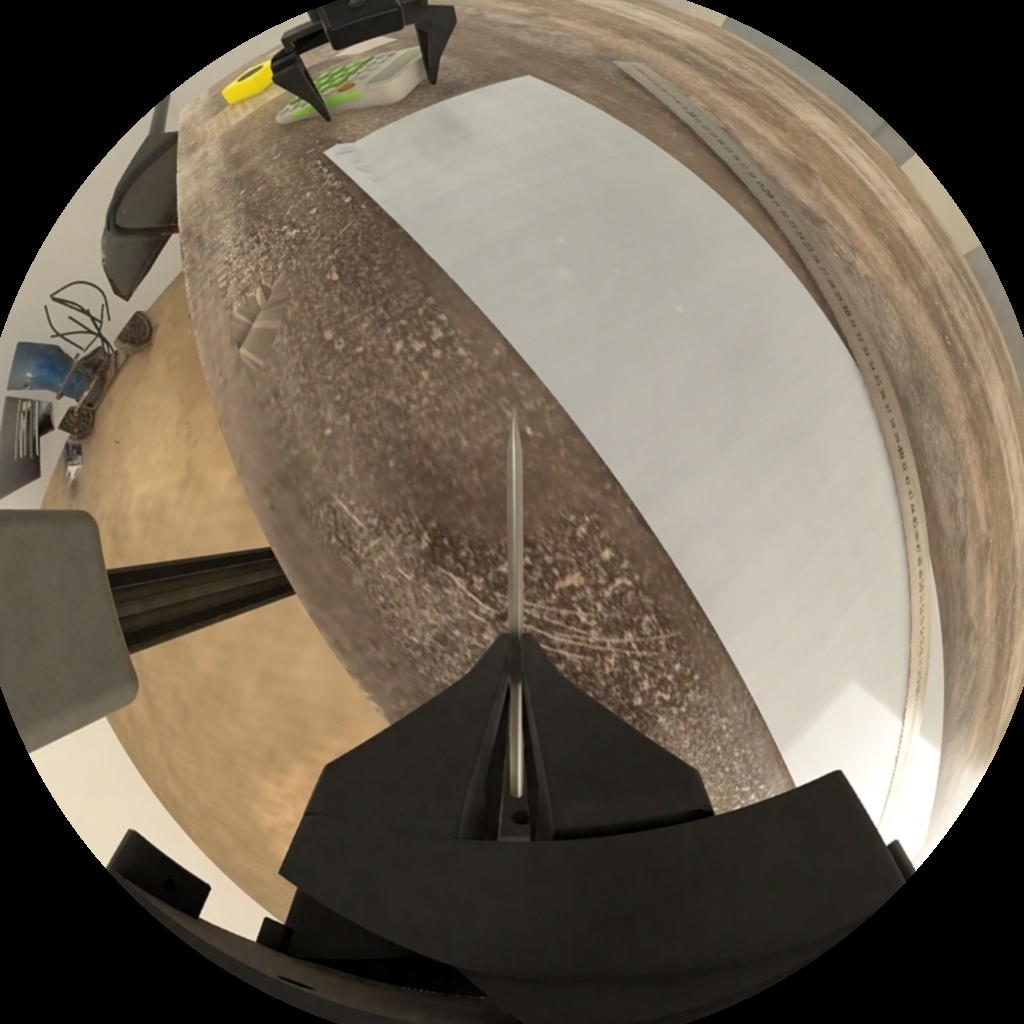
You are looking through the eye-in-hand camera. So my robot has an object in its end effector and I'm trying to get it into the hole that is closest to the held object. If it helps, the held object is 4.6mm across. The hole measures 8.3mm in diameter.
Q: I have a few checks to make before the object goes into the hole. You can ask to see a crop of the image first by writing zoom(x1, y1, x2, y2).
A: zoom(440, 720, 550, 830)
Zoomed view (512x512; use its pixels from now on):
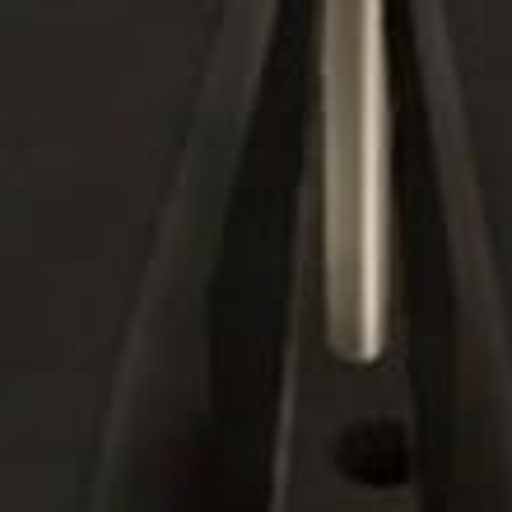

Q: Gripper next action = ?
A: Move the object 1.8 mm right and 6.7 mm to the near side. Then slide it straight in.
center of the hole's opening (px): [384, 452]
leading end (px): [357, 347]
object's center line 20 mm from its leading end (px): [356, 163]
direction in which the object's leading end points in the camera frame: [0.01, 1.00, 0.01]

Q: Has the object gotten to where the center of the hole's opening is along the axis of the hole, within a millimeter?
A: no
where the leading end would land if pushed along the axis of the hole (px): [359, 397]
